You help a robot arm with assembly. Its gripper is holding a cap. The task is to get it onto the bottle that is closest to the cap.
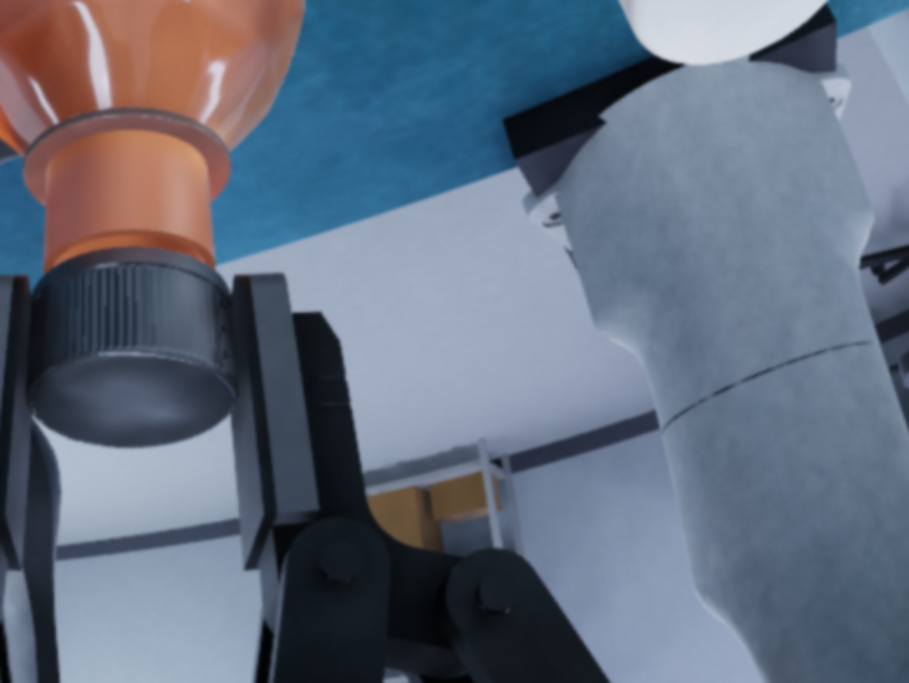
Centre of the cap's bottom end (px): [130, 305]
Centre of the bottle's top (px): [129, 271]
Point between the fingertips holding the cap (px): [131, 346]
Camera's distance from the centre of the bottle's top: 14.1 cm
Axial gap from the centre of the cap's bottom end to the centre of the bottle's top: 3 mm
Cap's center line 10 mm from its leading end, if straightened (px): [132, 368]
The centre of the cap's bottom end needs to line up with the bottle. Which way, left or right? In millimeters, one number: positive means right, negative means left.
0
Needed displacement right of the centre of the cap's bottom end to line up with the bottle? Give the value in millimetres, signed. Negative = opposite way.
0
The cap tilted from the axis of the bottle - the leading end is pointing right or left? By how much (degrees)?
0.6° right
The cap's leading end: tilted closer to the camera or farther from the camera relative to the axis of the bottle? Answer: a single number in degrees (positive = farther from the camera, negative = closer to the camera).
9.4
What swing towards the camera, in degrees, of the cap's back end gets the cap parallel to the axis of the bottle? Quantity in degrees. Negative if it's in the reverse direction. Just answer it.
-9.4
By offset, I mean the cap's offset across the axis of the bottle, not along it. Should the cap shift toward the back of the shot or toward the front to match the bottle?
Toward the front
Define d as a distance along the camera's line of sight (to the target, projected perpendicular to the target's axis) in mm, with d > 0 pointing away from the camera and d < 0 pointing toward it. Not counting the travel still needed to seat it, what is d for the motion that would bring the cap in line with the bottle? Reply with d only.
-5
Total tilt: 9.4°
